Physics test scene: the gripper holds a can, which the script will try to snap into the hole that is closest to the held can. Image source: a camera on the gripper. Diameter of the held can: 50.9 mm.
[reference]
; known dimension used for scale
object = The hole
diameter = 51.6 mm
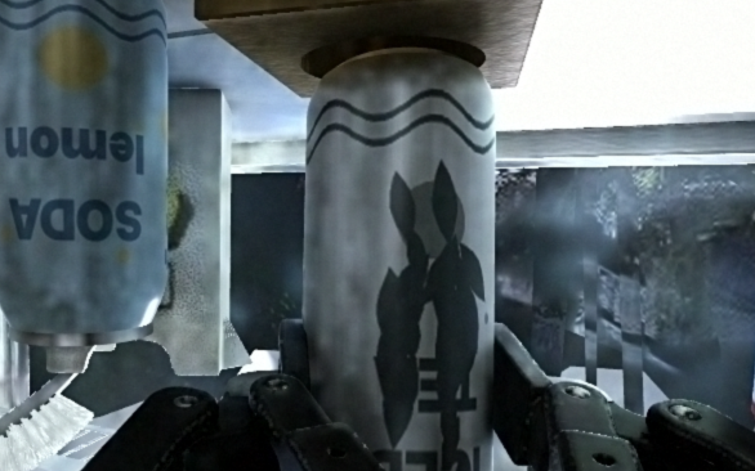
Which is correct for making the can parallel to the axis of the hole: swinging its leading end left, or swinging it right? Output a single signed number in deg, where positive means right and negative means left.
+1
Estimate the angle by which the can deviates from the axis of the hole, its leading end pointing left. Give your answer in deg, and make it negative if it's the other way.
+1
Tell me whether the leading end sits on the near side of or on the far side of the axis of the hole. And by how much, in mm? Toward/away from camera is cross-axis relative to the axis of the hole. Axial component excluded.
near side, 4 mm
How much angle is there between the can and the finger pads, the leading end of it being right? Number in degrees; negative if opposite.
0
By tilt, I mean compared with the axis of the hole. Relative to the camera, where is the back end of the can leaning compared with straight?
Toward the camera
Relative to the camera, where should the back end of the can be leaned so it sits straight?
Away from the camera
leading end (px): (398, 76)
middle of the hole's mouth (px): (390, 64)
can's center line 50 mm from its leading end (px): (396, 255)
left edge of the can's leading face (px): (325, 79)
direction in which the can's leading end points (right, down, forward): [0.02, -1.00, 0.04]
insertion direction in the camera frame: [0.02, -0.99, -0.10]
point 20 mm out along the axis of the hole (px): (387, 135)
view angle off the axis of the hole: 75°
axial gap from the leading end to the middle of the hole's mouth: 4 mm
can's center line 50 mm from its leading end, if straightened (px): (392, 255)
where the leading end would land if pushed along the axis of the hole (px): (399, 60)
